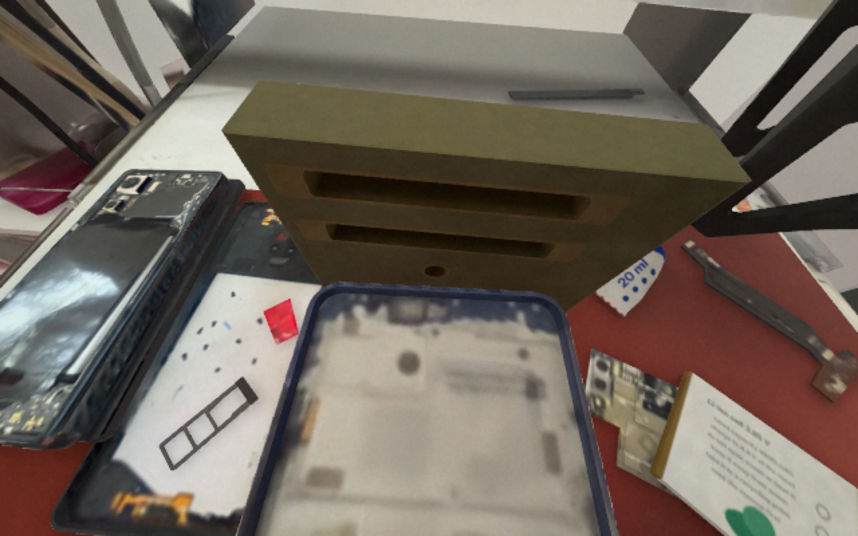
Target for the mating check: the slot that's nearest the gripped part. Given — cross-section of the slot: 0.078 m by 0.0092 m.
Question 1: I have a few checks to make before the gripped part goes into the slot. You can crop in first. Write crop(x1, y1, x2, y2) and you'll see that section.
crop(90, 36, 590, 536)
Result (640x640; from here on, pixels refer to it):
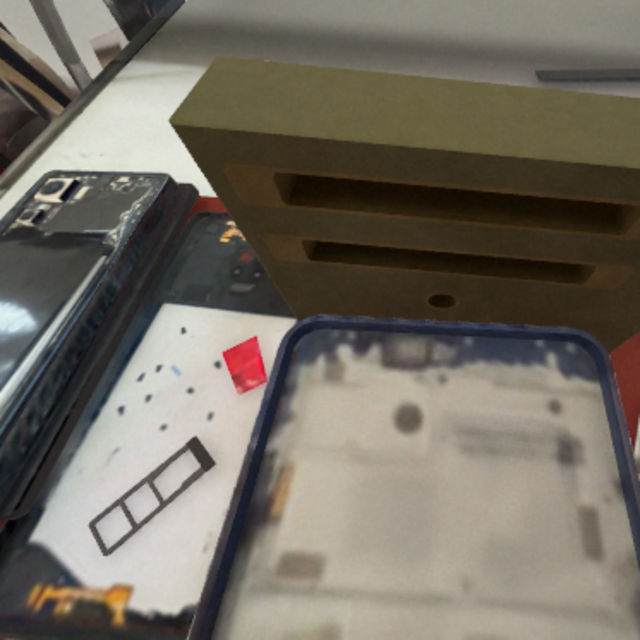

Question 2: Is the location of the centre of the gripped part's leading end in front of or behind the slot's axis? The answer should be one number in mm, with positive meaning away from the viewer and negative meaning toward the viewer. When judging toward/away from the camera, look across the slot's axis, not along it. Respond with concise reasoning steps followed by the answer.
Leading end at (445, 325), slot at (448, 263)
Gap along the axis ≈ 17.7 mm
Pushed straight in, it lands at (448, 267)
Its miss has a component of 4.9 px away from the viewer
Scale that way ≈ 2.14 px/mm
Offset = 4.9 / 2.14 = 2.3 mm
=> +2.3

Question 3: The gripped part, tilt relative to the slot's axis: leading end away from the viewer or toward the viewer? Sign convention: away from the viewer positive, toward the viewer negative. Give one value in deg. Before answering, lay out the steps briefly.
If it were straight, the gripped part would be seen about 64° from end-on
It's seen about 63° from end-on
Its rear end leans 64 - 63 = 1° toward the viewer, so its leading end points away from the viewer
=> +1

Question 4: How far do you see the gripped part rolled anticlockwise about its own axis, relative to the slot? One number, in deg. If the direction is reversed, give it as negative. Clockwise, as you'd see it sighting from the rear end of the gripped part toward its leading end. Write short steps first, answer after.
Across its leading end, its midline runs from (308, 318) to (583, 333)
Matched to the slot, that would run from (307, 315) to (581, 335)
So it's rolled about 3° anticlockwise
=> +3

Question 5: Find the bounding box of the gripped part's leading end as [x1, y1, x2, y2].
[303, 310, 590, 340]

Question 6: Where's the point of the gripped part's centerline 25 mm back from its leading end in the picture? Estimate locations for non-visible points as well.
(441, 431)

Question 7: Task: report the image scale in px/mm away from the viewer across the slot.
2.2

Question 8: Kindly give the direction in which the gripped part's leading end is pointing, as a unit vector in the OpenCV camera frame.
[0.05, -0.85, 0.53]
